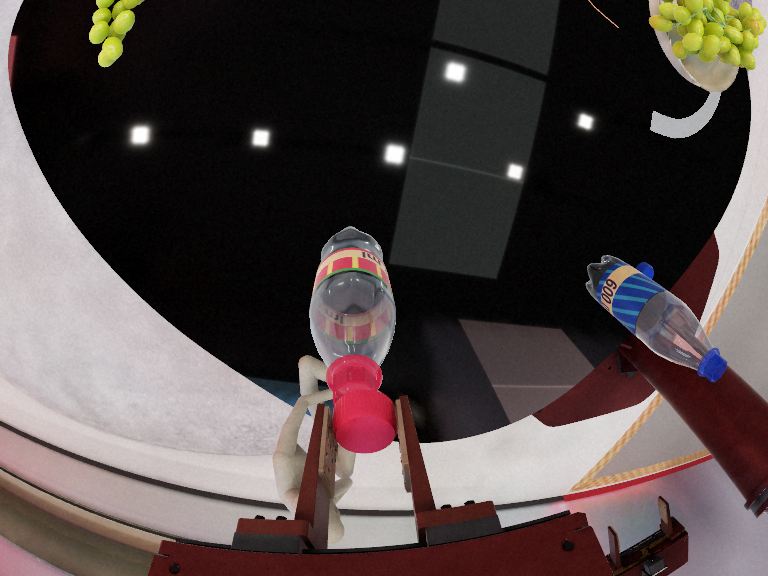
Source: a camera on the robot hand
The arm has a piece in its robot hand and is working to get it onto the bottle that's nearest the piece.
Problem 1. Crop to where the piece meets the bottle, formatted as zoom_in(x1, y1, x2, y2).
zoom_in(310, 370, 410, 470)
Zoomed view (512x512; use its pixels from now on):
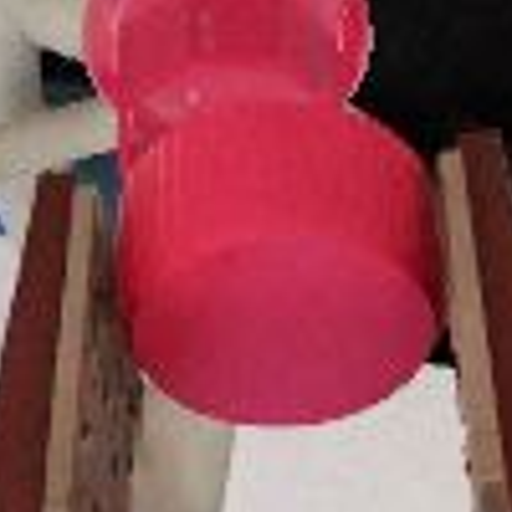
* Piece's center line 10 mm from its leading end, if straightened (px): [282, 288]
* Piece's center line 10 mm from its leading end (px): [281, 290]
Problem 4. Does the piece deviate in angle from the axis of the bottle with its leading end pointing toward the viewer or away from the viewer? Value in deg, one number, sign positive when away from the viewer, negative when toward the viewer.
-1
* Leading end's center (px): [277, 213]
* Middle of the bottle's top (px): [229, 142]
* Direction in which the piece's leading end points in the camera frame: [-0.08, -0.45, 0.89]
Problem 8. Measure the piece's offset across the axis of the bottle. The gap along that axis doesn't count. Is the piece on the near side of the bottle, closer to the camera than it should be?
Yes
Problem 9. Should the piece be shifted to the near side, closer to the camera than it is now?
No
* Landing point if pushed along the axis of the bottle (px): [271, 117]
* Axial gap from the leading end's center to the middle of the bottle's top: 14.0 mm
